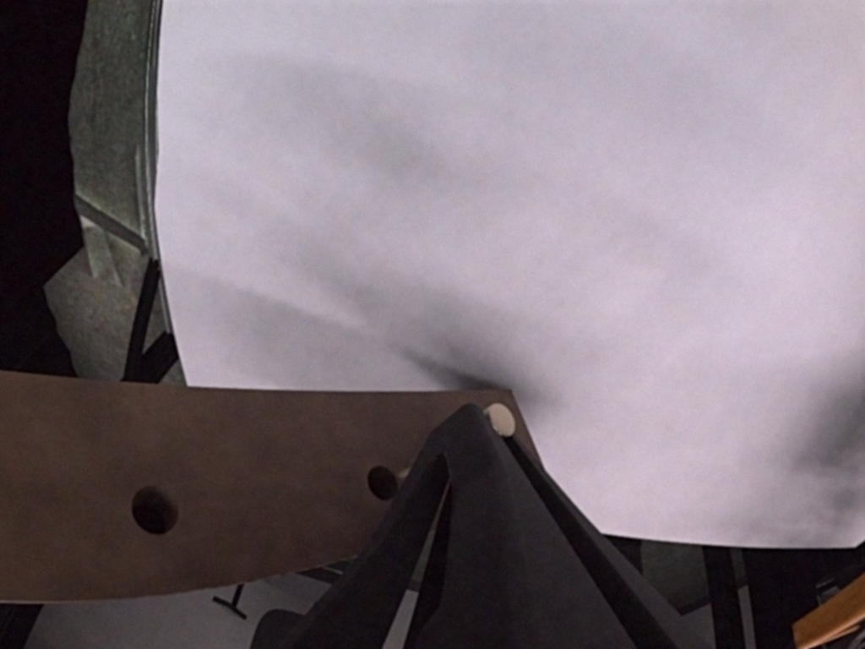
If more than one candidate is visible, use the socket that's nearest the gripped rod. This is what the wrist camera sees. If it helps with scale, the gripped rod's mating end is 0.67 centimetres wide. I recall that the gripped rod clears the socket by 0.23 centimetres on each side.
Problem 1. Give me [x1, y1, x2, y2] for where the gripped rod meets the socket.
[350, 430, 450, 530]
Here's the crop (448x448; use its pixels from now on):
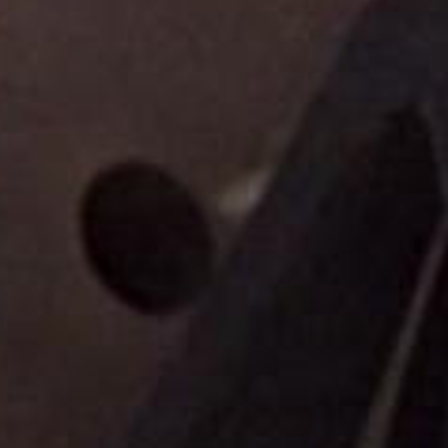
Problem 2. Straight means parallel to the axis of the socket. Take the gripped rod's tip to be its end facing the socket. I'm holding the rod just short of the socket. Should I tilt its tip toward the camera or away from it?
Toward the camera.
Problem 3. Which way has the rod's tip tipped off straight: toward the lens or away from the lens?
Away from the lens, by 5.5°.
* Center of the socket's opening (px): (147,237)
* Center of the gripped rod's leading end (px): (240,187)
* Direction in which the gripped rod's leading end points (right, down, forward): [-0.59, 0.53, 0.61]
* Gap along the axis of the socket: 0.0101 m
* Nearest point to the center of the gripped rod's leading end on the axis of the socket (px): (237,193)
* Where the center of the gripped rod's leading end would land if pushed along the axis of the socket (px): (150,232)
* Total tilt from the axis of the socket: 5.5°
